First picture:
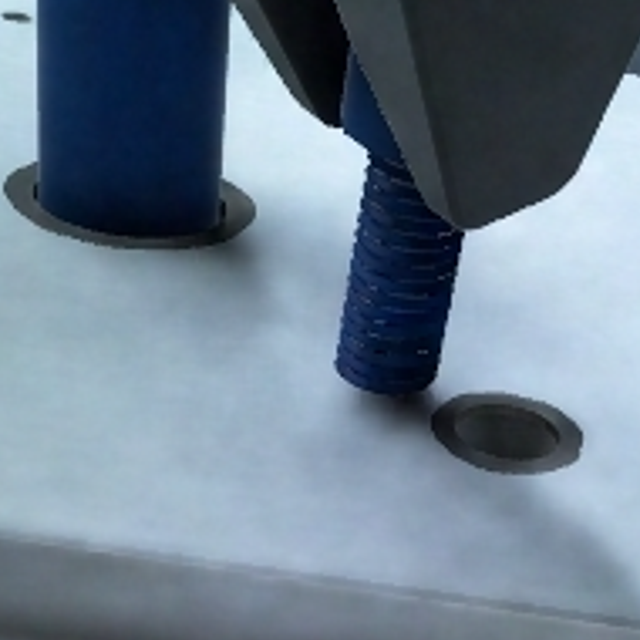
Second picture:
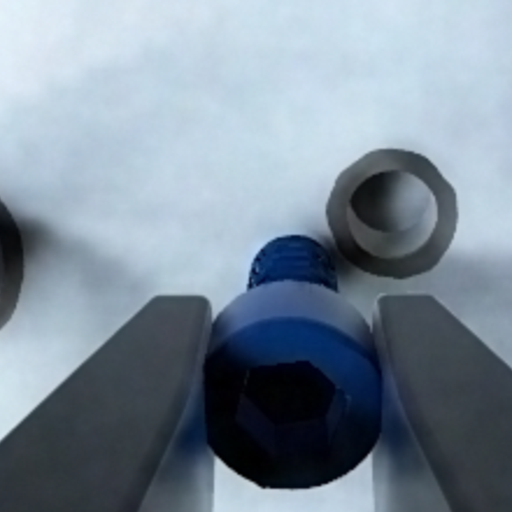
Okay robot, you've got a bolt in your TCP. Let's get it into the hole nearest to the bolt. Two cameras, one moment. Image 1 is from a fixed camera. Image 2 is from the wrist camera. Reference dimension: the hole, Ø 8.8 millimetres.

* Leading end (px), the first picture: (386, 368)
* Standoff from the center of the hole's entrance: 2.2 mm
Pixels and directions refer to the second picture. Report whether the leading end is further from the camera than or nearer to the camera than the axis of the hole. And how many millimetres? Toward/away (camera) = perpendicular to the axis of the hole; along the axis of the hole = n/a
6.1 mm further
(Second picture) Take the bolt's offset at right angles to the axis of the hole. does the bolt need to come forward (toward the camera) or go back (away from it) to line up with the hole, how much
forward, 6.1 mm
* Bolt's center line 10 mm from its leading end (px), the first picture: (405, 262)
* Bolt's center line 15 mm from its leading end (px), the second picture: (292, 333)
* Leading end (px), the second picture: (293, 274)
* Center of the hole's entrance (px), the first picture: (507, 431)
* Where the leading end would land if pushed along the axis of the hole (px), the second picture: (295, 267)
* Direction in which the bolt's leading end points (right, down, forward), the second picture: [0.01, -0.30, 0.95]
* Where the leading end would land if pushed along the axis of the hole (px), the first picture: (383, 392)
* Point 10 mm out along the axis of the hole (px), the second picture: (396, 243)
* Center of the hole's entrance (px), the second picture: (392, 215)
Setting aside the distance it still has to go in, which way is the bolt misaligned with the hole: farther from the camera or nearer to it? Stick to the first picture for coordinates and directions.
Farther
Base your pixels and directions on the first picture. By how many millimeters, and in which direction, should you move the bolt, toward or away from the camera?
3.2 mm toward the camera
